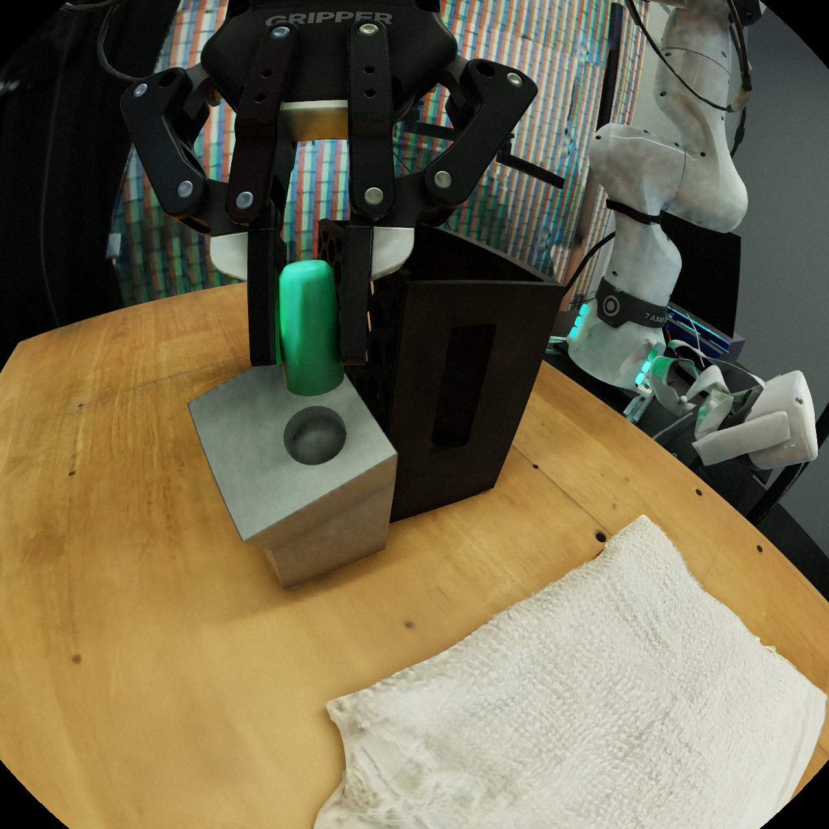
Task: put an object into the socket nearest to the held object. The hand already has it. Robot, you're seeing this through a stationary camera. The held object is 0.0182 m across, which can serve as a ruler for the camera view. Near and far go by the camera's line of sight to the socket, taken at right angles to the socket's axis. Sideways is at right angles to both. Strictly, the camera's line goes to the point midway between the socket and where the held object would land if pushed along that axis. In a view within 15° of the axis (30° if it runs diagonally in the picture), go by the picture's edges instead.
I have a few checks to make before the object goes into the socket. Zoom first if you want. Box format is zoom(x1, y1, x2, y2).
zoom(200, 230, 480, 510)
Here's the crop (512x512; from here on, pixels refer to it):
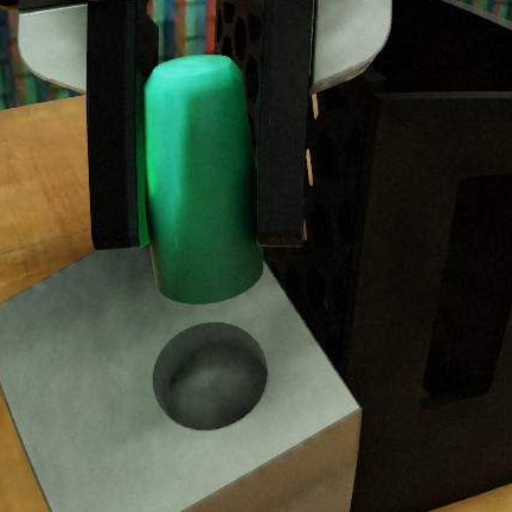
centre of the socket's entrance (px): (209, 374)

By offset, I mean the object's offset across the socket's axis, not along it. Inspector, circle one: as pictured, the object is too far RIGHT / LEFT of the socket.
Right

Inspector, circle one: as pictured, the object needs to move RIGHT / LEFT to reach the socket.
Left
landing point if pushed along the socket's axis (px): (229, 331)
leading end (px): (209, 271)

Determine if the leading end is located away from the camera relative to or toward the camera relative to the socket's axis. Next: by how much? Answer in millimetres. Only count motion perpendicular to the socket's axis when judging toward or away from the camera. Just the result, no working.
6.7 mm away

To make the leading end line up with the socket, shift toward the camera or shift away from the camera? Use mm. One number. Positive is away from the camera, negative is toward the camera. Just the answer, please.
-6.7
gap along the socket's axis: 22.7 mm

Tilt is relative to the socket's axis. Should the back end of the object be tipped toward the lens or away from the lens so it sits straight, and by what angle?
Toward the lens, 25°

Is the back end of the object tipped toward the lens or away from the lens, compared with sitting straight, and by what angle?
Away from the lens, 25°
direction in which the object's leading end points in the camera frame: [-0.02, 0.78, 0.63]
